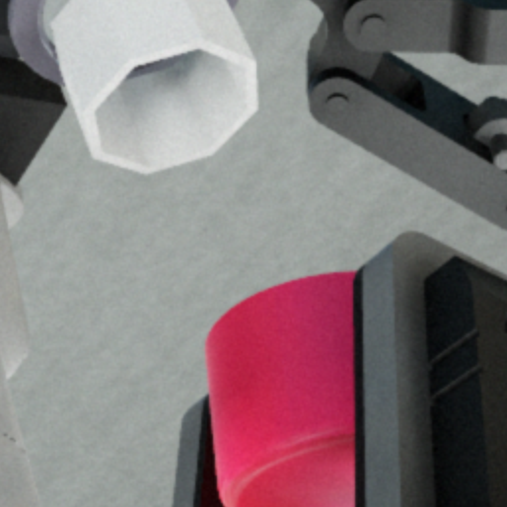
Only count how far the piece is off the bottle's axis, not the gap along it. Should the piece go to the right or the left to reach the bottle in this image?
The left

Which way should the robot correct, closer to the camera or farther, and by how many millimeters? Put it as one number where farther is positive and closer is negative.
-6 mm

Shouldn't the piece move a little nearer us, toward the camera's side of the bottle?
Yes

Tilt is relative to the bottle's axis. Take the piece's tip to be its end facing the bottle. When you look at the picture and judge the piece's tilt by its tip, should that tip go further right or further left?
The tip should go further left.
